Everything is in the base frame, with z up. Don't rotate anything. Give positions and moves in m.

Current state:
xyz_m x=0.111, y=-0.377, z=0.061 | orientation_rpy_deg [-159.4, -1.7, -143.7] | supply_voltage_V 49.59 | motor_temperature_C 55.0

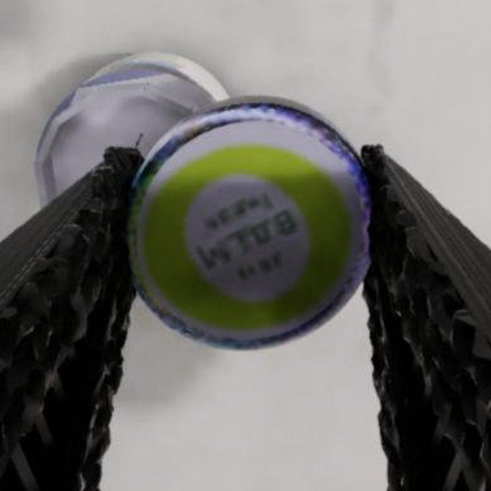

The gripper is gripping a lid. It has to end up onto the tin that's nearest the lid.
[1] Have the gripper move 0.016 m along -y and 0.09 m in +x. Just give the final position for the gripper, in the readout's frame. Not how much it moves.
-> x=0.201, y=-0.393, z=0.061
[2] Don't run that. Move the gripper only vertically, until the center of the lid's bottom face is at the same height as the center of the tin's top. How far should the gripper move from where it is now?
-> x=0.000, y=0.000, z=-0.011
